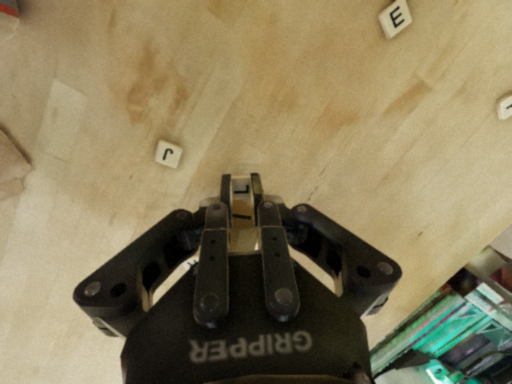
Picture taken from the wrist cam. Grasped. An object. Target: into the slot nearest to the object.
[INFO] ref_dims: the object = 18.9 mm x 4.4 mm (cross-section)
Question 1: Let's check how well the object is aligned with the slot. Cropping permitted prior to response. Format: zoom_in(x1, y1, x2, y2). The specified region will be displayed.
zoom_in(190, 150, 290, 250)
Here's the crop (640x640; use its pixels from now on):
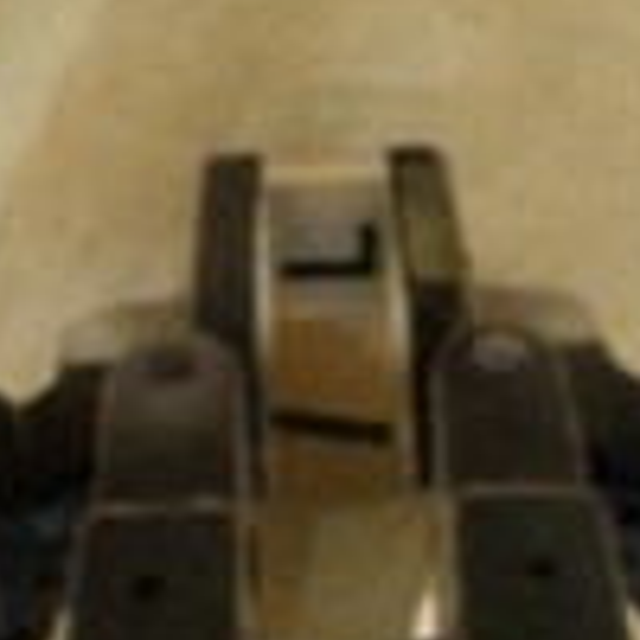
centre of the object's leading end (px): (333, 310)
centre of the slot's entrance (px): (315, 424)
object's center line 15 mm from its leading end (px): (329, 202)
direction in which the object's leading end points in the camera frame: [0.00, 0.87, 0.49]
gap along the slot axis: 13 mm
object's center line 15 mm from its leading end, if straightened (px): (357, 198)
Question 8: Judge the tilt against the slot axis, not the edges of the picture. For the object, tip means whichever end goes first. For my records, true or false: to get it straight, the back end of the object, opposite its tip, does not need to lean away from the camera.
False
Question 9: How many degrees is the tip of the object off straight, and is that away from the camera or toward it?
8°, away from the camera
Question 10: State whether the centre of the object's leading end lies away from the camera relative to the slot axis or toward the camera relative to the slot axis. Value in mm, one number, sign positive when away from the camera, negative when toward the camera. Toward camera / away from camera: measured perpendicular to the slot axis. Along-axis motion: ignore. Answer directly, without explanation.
6
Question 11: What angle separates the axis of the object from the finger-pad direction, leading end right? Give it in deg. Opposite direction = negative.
0
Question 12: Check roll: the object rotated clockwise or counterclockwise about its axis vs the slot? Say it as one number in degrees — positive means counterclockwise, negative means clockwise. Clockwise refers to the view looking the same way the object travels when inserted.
-2
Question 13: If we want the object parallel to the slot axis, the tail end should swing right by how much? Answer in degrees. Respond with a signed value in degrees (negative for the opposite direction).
12
